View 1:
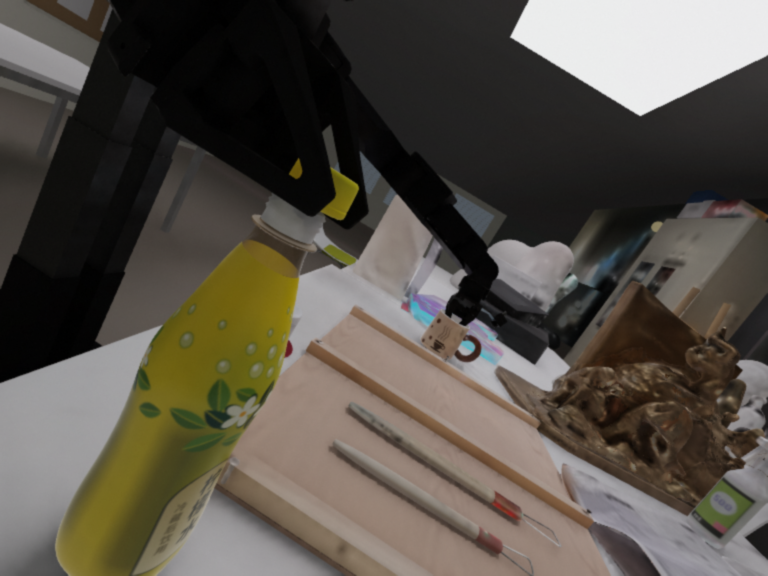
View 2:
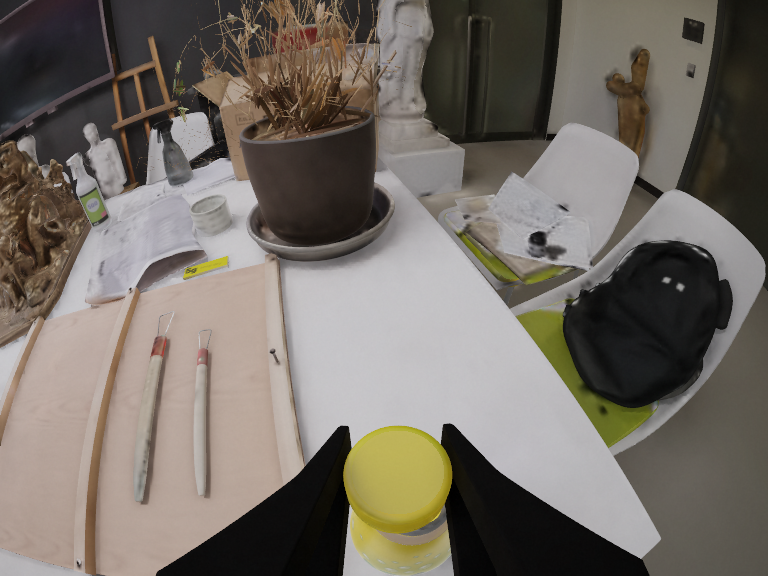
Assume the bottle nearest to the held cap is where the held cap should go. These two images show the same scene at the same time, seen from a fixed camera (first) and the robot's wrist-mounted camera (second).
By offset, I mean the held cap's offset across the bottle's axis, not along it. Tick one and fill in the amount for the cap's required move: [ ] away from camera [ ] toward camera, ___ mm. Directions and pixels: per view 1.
Toward camera, 3 mm
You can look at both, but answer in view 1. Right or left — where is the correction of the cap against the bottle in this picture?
Left
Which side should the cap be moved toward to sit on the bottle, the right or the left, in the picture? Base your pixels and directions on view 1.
left
